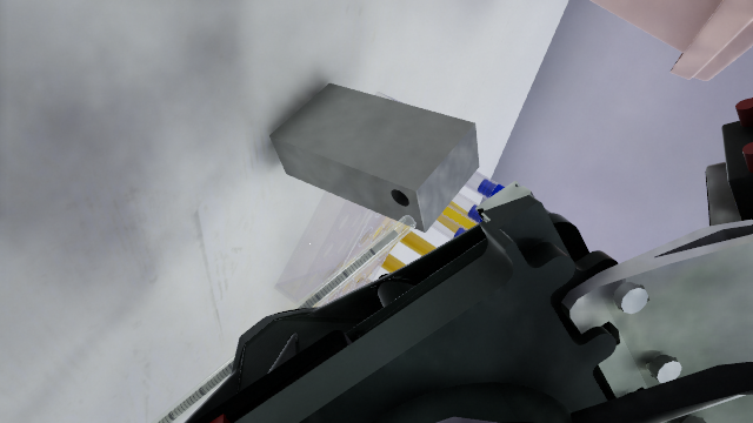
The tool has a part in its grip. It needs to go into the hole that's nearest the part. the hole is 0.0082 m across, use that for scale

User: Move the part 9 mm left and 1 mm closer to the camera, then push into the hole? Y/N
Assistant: No. Tilt the part's tail end 10° right and 19° closer to the camera, pivoting on its leading end. Then make that move, and push it straight in.
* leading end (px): [412, 219]
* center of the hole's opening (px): [400, 198]
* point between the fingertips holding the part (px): [277, 318]
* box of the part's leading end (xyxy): [407, 213, 417, 225]
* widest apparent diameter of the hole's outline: 22 px
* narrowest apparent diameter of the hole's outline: 11 px
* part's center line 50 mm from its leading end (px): [306, 306]
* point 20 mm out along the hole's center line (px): [367, 234]
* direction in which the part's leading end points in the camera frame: [0.77, -0.62, 0.14]
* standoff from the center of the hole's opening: 3 mm
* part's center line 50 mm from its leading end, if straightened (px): [327, 320]
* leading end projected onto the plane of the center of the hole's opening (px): [417, 214]
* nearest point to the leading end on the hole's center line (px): [395, 202]
